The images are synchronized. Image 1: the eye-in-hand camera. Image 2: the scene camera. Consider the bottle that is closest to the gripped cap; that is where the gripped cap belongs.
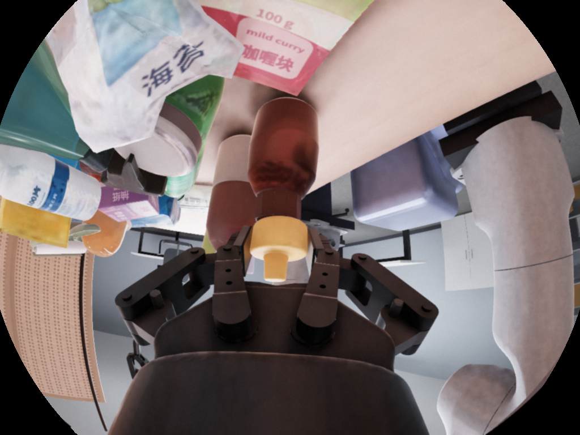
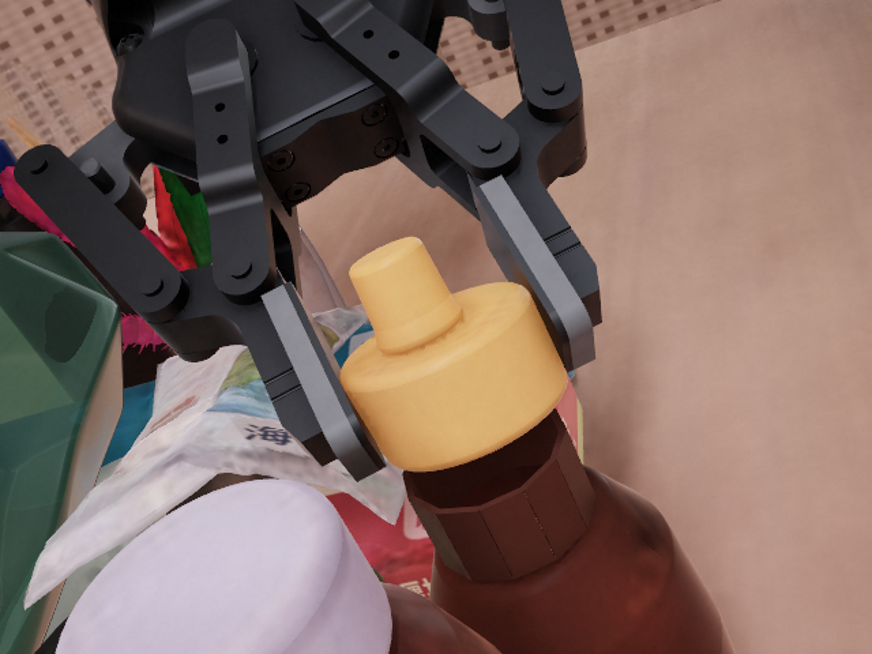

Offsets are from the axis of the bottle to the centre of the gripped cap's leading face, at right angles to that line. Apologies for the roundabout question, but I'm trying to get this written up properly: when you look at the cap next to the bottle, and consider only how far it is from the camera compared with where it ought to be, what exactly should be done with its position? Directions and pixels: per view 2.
Move it closer to the camera
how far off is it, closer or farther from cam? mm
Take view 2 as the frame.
farther, 3 mm
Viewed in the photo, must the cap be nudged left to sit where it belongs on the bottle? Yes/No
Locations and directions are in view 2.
Yes
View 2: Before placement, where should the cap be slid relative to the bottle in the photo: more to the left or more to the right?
It should be slid more to the left.
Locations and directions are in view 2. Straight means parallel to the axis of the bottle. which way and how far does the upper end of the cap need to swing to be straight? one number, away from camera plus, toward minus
-12°
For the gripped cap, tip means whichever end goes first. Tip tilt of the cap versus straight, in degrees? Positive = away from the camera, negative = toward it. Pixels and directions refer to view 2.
-12°
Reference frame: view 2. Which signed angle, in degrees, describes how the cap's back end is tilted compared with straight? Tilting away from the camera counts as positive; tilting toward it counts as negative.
+12°
